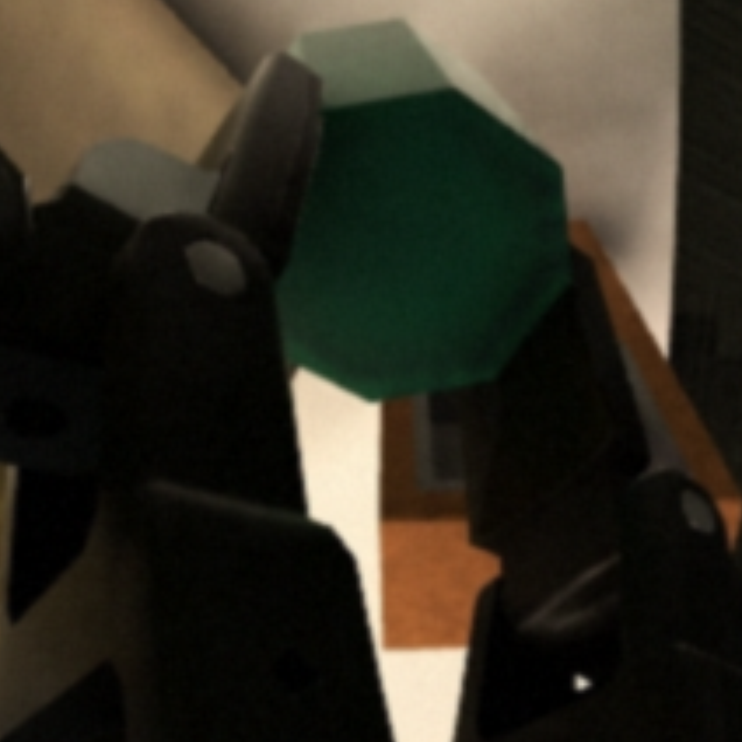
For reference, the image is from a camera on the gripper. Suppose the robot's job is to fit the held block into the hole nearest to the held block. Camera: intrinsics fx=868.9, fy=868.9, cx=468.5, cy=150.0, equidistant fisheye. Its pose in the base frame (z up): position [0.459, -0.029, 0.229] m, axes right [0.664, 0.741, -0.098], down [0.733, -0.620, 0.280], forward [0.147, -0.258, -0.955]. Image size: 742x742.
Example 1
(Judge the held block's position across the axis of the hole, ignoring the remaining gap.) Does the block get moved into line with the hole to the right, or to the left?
right

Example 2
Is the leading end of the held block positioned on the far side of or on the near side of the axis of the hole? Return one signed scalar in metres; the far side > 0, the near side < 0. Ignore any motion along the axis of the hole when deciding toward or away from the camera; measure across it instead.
-0.022

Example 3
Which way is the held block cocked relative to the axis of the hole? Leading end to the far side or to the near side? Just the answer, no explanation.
far side

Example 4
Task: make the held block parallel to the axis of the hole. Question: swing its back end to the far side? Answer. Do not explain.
yes

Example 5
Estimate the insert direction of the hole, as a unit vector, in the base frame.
[0.72, -0.69, 0.00]

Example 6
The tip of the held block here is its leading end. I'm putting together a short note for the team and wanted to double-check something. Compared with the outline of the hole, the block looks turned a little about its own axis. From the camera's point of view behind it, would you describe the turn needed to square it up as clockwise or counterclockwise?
Clockwise

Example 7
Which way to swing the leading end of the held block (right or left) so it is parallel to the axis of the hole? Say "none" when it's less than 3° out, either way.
left

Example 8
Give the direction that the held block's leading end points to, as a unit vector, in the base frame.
[0.80, -0.60, -0.10]

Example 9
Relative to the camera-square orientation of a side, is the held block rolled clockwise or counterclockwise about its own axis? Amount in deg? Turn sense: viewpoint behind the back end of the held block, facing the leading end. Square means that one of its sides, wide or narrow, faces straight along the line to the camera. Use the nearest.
counterclockwise, 4°

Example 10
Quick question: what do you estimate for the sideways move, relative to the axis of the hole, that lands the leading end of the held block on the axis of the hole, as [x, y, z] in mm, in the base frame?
[13.5, 14.0, -22.8]

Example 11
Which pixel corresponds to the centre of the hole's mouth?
[536, 406]

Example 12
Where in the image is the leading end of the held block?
[409, 312]

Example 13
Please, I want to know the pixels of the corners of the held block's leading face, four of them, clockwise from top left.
[335, 260], [446, 240], [507, 379], [359, 408]

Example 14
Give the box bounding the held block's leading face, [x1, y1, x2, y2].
[335, 240, 507, 408]

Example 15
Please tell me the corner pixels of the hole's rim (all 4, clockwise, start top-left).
[424, 351], [615, 347], [672, 469], [433, 480]

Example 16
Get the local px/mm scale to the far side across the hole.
3.1

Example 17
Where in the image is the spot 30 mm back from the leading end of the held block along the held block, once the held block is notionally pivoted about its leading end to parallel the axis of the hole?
[412, 105]
